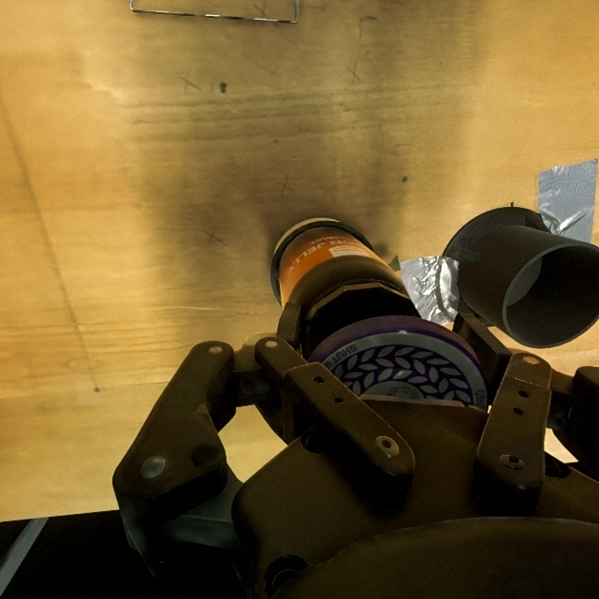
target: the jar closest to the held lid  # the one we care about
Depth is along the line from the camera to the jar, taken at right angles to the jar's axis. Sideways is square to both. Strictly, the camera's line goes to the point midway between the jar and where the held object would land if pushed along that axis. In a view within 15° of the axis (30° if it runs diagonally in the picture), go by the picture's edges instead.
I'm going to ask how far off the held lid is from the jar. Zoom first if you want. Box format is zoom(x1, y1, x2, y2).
zoom(240, 220, 550, 530)
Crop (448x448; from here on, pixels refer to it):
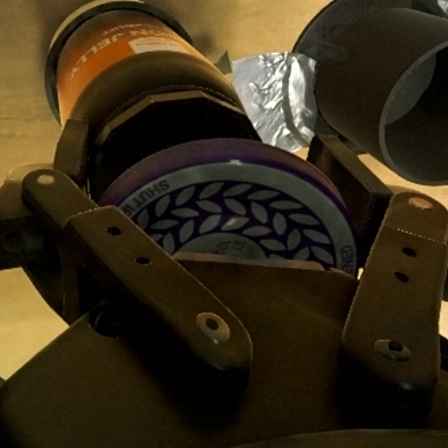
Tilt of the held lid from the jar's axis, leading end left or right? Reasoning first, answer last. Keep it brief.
Leading end at (214, 253)
10 mm back along its center line: (221, 281)
If it were straight, that would be at (228, 279)
The difference has a component of 6.8 px left
At about 4.21 px/mm, that's 6.8 / 4.21 = 1.6 mm
Its rear end leans asin(1.6 / 10) = 9° that way, so its leading end points right
So: Right
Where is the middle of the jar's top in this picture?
(180, 185)
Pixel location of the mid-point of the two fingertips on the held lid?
(190, 143)
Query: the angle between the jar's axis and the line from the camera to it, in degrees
33°
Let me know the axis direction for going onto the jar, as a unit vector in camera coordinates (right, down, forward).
[-0.09, -0.36, 0.93]
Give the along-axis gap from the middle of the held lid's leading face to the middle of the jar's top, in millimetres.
35.0 mm
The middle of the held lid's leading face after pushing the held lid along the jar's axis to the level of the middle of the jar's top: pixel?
(178, 186)
